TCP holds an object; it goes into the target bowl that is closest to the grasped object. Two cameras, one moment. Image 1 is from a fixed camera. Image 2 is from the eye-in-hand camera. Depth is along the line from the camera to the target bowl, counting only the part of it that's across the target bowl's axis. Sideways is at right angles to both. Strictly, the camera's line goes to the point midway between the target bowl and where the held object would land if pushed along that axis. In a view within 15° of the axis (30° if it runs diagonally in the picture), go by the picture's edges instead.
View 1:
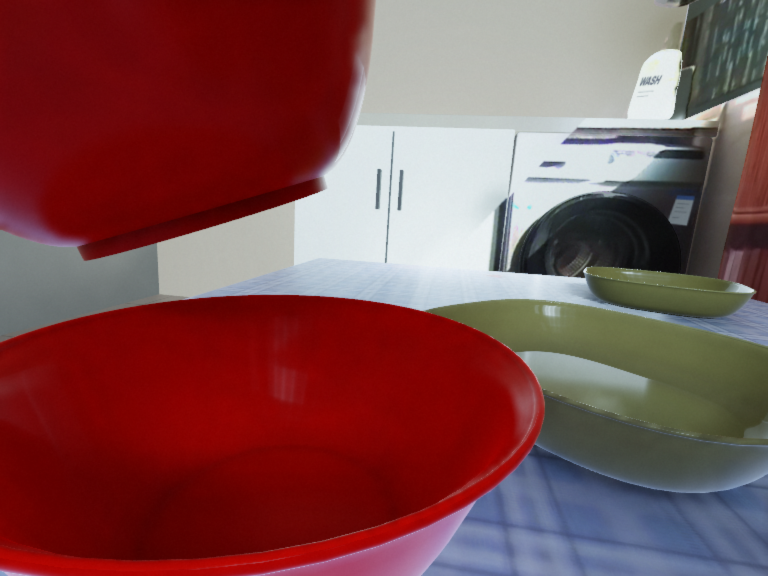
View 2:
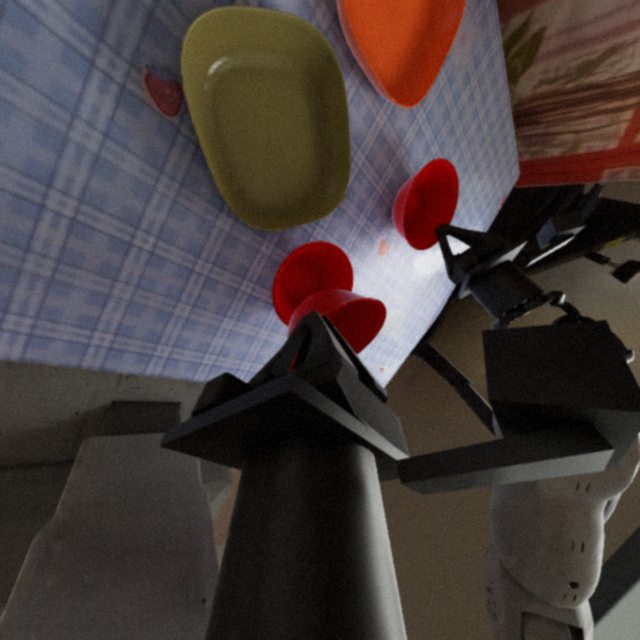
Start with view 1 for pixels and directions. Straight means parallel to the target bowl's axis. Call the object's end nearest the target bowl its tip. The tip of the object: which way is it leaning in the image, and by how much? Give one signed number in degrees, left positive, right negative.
-20°
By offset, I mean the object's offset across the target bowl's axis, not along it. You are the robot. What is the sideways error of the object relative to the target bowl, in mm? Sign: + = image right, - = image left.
-12.9 mm
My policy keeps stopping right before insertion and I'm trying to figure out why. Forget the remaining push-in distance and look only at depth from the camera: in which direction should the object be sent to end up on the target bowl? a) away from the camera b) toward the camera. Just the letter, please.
b
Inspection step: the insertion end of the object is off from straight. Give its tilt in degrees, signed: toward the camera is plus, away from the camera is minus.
-2°
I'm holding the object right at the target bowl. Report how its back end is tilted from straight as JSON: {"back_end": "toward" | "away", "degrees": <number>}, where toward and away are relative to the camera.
{"back_end": "toward", "degrees": 2}
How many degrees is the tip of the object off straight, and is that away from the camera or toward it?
2°, away from the camera
